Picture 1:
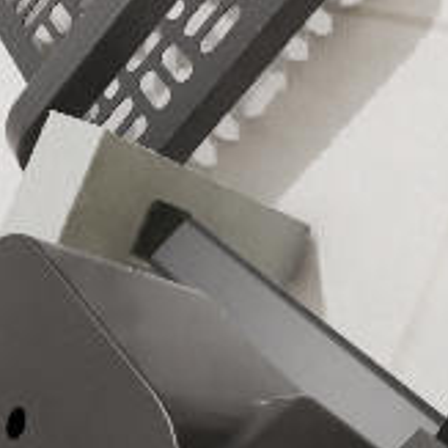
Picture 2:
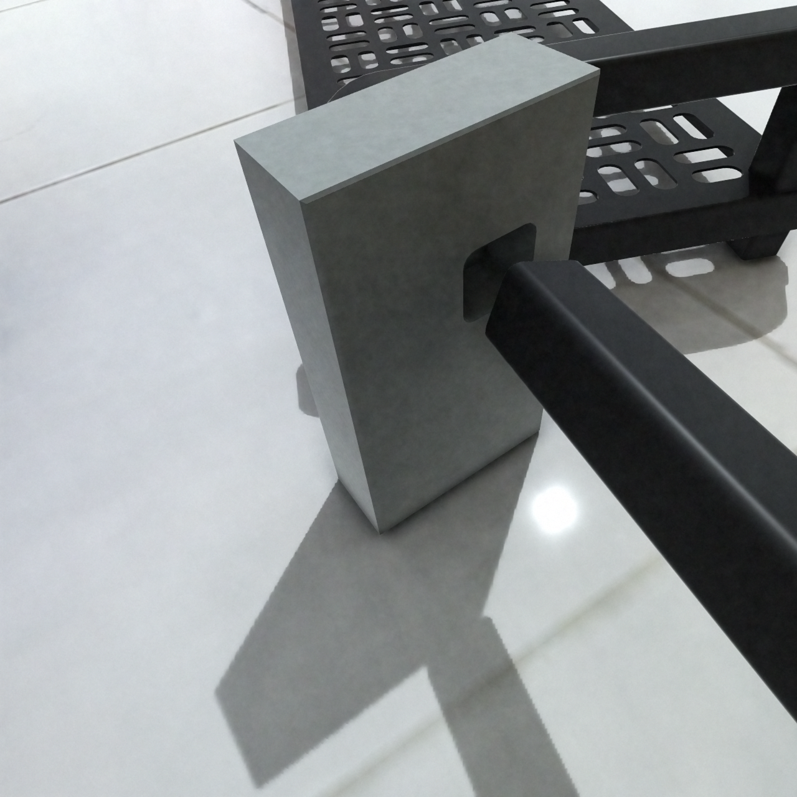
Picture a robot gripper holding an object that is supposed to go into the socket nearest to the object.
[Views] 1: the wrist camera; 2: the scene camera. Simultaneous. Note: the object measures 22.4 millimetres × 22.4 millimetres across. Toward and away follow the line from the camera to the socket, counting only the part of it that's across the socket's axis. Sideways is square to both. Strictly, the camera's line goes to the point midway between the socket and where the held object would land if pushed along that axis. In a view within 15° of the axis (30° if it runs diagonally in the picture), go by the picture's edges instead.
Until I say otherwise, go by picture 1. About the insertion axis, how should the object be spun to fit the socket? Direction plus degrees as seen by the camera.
CCW 19.0°

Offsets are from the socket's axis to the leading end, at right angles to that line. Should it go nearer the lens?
No

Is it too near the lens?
Yes

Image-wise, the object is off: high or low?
Low

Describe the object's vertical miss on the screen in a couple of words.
Too far down

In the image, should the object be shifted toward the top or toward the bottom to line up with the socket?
Toward the top

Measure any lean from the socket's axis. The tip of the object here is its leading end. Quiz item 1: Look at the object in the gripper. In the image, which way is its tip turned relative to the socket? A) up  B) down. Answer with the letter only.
A

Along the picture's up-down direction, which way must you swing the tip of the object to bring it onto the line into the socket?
Downward

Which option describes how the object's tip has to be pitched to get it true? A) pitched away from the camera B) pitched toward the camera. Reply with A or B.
B

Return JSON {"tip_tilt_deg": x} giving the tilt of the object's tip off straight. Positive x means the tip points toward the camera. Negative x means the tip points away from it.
{"tip_tilt_deg": -2.3}
